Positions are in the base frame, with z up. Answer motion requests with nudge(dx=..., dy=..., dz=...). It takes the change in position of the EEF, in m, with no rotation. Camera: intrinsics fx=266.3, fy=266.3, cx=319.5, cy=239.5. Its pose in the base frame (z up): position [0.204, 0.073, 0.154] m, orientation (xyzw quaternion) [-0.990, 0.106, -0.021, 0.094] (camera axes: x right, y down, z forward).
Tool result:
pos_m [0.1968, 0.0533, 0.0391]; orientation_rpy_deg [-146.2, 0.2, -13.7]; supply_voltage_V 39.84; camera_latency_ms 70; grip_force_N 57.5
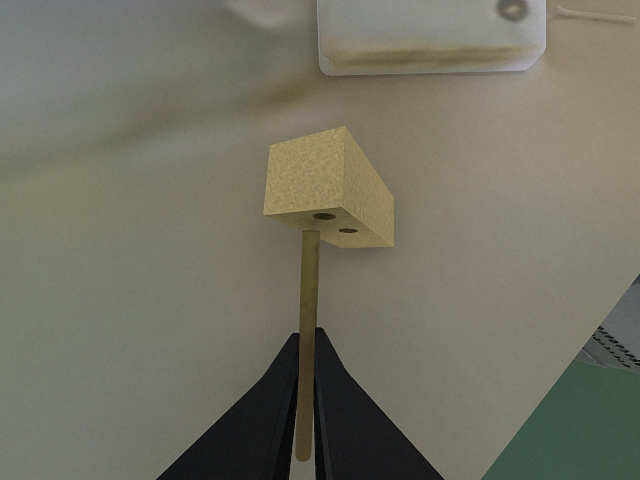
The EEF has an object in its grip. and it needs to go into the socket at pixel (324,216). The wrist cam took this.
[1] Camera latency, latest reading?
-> 70 ms
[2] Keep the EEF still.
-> nudge(dx=0.0000, dy=0.0000, dz=0.0000)
